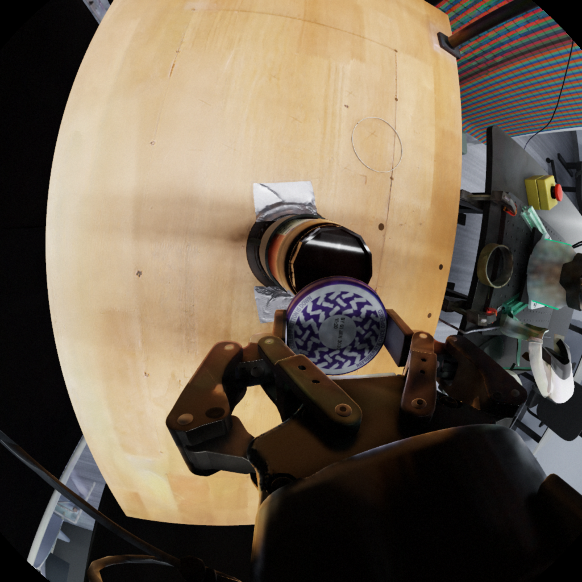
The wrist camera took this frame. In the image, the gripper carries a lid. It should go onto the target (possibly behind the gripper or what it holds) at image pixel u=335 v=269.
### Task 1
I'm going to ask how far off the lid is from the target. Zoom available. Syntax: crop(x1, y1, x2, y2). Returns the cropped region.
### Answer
crop(200, 180, 450, 430)
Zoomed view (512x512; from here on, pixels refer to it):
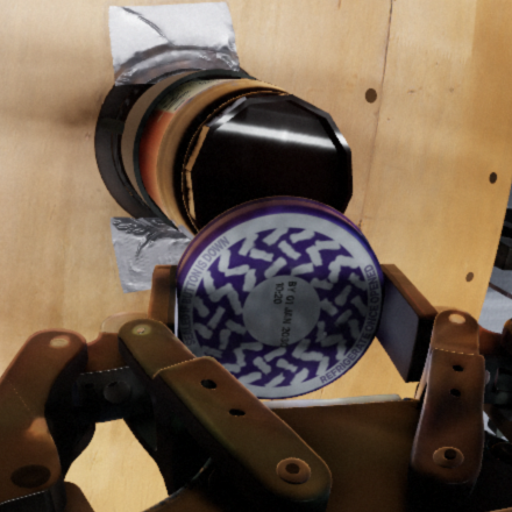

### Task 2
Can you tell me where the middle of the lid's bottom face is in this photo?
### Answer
(277, 299)

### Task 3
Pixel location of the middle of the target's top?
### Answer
(276, 183)

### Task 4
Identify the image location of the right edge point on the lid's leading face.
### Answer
(378, 298)

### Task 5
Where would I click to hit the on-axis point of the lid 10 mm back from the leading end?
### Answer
(282, 313)

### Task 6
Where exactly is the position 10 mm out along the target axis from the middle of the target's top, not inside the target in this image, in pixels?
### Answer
(288, 188)

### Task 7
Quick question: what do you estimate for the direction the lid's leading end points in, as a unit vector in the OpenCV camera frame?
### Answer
[0.01, -0.31, 0.95]

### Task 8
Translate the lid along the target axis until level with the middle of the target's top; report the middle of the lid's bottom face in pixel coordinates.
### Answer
(255, 277)

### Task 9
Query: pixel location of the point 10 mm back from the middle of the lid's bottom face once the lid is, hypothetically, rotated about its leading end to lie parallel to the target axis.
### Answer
(290, 311)

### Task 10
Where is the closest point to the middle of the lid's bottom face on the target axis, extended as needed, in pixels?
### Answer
(302, 194)

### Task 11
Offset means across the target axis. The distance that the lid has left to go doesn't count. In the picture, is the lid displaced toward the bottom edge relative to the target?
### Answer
Yes

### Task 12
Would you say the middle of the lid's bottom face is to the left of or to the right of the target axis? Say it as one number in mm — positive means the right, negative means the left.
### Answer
-6.4

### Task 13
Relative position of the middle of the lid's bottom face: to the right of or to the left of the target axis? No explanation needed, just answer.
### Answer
left

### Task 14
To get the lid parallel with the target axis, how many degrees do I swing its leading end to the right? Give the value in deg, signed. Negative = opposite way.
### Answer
-13

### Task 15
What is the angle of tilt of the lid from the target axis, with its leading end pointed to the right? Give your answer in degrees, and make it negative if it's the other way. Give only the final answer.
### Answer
+13

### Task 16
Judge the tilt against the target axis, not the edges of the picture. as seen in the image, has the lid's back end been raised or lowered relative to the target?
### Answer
it's been lowered.

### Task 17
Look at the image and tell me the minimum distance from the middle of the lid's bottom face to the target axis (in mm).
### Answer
33.7
